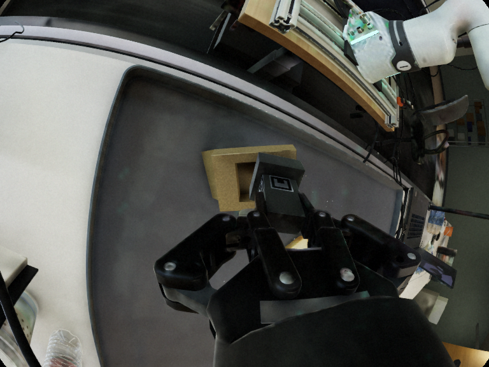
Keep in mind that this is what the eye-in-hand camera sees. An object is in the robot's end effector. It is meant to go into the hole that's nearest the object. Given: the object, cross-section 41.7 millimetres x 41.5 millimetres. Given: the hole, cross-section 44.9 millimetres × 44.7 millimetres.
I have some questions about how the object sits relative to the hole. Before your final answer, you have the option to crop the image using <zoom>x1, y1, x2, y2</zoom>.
<zoom>200, 80, 340, 220</zoom>
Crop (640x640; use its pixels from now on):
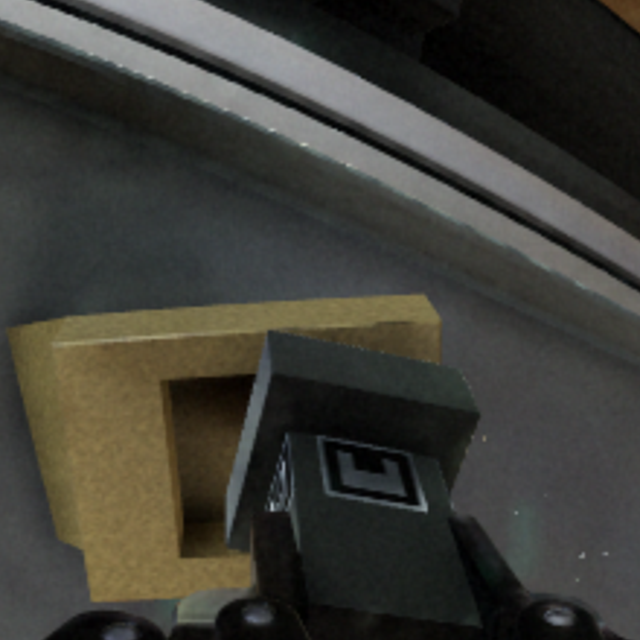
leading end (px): (340, 434)
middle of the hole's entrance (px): (268, 468)
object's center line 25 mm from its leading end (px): (354, 502)
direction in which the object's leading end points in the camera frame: [0.02, -0.56, 0.83]
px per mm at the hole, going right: 4.5
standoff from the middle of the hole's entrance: 6.6 mm
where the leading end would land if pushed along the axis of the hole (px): (337, 422)
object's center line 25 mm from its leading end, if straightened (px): (352, 486)
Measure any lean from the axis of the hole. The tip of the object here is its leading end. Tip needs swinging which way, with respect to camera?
Away from the camera.
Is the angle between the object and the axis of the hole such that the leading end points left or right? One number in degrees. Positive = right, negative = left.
0
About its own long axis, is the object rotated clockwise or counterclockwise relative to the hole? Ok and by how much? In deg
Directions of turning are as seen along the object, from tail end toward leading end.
16° clockwise
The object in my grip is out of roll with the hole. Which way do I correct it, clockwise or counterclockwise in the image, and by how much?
Counterclockwise, by 16°.
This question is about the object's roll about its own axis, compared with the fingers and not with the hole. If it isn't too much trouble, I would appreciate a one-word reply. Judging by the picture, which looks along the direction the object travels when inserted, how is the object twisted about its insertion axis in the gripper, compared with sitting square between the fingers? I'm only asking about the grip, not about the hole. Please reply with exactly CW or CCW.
CW
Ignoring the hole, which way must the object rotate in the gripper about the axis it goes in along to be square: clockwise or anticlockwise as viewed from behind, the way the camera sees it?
anticlockwise
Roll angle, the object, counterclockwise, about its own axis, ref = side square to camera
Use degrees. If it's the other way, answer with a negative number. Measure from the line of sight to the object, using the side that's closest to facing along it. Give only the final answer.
-25
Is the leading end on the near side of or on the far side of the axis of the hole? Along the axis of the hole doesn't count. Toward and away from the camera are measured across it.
near side
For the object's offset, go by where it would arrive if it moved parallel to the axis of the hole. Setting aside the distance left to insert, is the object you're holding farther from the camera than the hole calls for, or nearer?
Nearer
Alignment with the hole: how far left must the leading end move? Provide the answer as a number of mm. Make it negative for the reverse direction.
16.5
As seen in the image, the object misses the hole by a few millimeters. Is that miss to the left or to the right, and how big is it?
To the right, 16.5 mm
